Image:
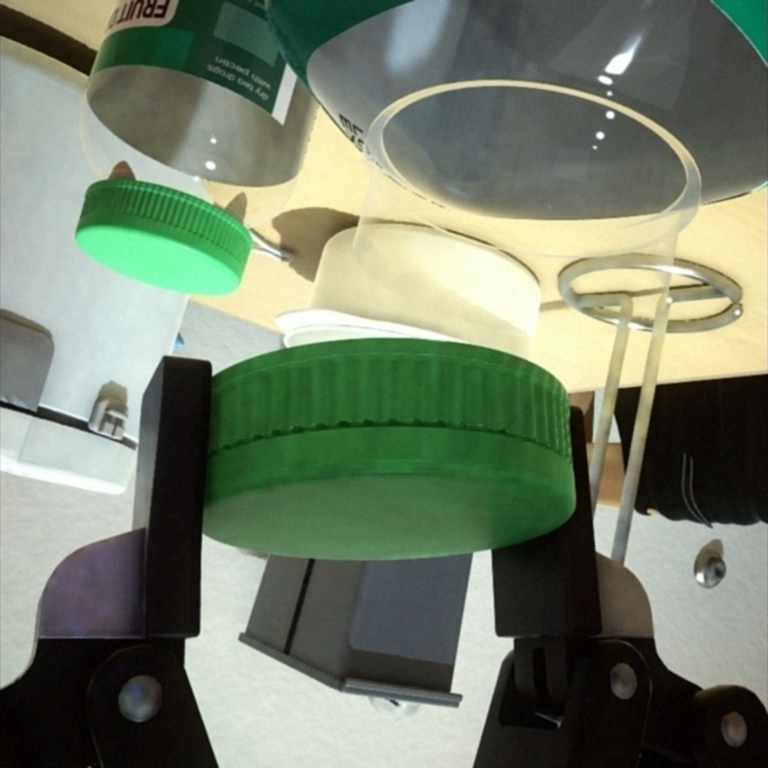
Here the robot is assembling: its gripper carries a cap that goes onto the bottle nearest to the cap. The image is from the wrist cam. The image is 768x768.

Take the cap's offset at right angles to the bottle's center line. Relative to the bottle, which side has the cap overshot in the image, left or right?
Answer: Left
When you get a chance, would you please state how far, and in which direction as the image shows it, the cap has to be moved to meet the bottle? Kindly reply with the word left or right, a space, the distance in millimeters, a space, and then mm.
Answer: right 15.0 mm
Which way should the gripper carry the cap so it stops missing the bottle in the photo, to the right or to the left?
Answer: It should carry it to the right.
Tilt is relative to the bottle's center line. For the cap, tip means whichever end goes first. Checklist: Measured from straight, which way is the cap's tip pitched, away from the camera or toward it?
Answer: The tip is pitched 10° away from the camera.
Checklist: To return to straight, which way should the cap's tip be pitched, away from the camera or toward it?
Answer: The tip should be pitched 10° toward the camera.
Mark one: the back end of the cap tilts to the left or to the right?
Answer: right
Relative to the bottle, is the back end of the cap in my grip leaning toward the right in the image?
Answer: Yes
